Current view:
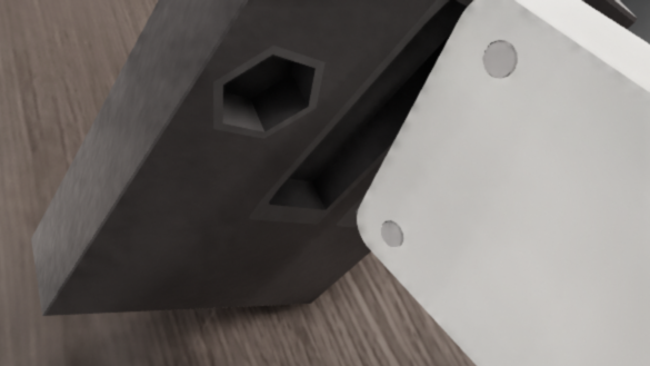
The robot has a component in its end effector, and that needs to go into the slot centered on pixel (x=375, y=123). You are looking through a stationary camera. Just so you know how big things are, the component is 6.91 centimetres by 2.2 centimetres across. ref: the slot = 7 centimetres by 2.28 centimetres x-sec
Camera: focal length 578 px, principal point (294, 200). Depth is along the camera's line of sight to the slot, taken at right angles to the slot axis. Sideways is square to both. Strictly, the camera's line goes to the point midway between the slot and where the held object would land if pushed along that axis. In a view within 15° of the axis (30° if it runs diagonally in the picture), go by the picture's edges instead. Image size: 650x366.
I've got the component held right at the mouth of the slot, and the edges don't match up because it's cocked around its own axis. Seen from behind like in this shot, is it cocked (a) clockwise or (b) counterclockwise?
b
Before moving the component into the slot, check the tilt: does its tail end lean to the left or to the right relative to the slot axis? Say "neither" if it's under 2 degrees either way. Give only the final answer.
right
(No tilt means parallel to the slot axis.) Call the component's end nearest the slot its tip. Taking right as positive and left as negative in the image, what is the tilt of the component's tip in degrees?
-15°
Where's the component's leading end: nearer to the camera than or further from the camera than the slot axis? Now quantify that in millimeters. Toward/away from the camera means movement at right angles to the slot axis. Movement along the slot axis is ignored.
nearer, 3.7 mm
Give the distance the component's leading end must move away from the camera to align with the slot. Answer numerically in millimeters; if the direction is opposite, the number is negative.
+3.7
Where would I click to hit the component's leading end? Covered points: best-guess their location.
(430, 114)
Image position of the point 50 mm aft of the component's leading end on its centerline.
(610, 271)
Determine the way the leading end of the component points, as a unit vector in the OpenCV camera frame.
[-0.60, -0.67, 0.44]
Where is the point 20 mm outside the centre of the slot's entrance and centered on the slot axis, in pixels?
(411, 186)
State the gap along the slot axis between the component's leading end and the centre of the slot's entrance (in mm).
8.3 mm
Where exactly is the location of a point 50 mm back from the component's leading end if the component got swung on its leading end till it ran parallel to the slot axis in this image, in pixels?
(552, 305)
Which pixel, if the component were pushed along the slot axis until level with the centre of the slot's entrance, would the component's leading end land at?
(414, 89)
